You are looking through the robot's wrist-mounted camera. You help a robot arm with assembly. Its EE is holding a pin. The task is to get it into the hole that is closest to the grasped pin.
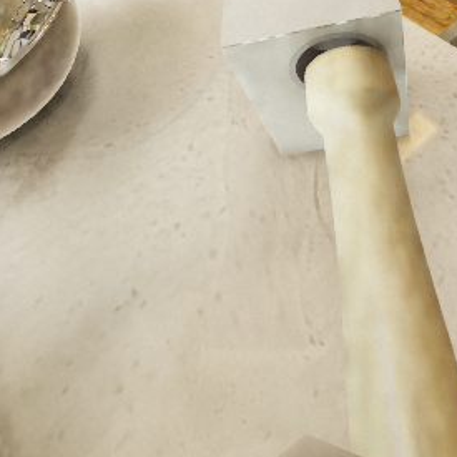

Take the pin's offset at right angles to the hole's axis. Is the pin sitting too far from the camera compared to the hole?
No

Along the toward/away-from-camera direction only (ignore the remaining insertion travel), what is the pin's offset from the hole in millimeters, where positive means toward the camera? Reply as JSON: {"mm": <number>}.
{"mm": 2}

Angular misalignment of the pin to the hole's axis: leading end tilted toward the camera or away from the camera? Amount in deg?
Toward, 4 deg

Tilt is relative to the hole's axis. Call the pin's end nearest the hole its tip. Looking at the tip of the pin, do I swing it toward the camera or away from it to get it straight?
Away

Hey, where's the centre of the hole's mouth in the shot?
(338, 66)

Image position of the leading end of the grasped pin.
(347, 68)

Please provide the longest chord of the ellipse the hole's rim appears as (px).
86 px

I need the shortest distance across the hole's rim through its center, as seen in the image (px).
52 px

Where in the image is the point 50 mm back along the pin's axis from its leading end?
(367, 181)

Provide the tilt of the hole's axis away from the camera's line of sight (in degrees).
53 deg

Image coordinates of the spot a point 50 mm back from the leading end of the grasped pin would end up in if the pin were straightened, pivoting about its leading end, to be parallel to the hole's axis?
(368, 177)

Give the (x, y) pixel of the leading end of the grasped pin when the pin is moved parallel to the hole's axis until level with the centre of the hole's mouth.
(346, 62)

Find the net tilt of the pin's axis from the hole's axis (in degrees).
5 deg
